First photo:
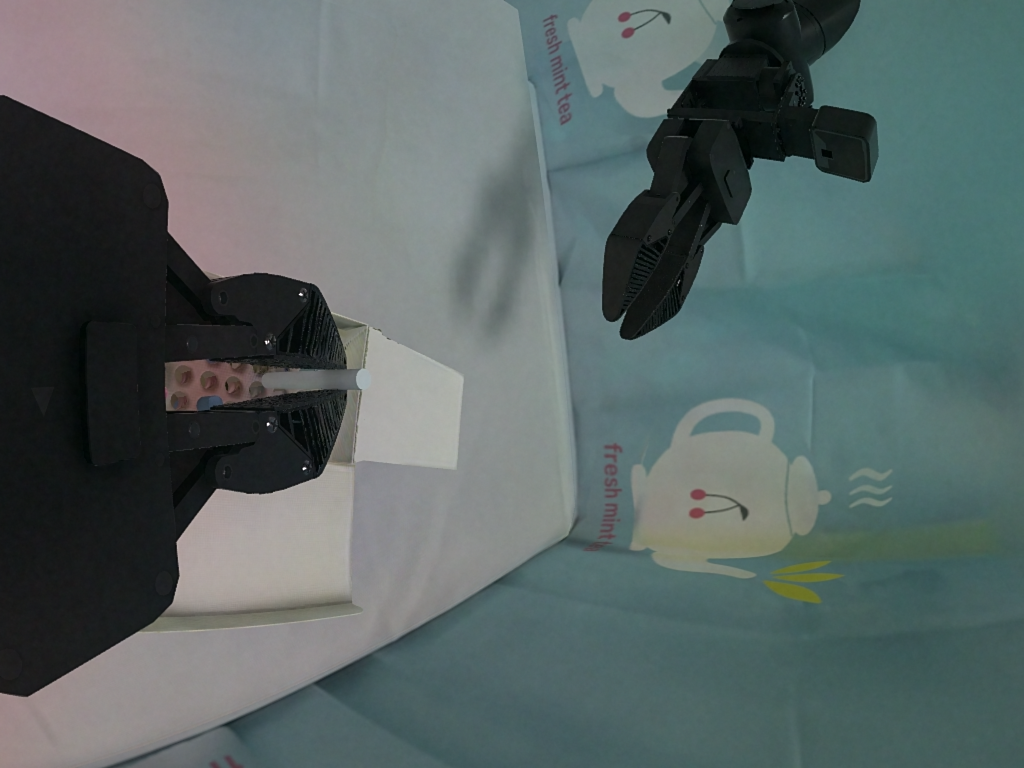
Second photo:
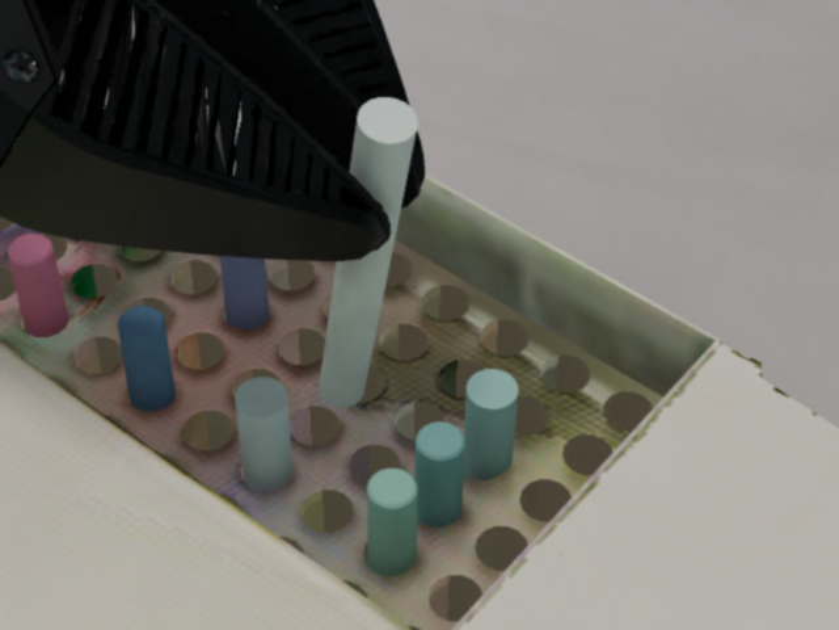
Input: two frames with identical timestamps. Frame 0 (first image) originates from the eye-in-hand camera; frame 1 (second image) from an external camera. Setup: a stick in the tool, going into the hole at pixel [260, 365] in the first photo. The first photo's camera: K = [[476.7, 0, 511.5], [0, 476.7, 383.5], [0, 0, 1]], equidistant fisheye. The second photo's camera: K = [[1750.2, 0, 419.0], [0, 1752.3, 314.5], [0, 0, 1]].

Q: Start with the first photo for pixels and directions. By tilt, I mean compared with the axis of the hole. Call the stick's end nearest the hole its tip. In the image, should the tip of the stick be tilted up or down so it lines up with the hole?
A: down
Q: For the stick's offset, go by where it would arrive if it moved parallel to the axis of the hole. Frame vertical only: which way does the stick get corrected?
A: Toward the top
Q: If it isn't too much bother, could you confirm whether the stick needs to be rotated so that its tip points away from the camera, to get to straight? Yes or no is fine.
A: Yes
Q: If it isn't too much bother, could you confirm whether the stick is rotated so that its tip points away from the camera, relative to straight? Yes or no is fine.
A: No
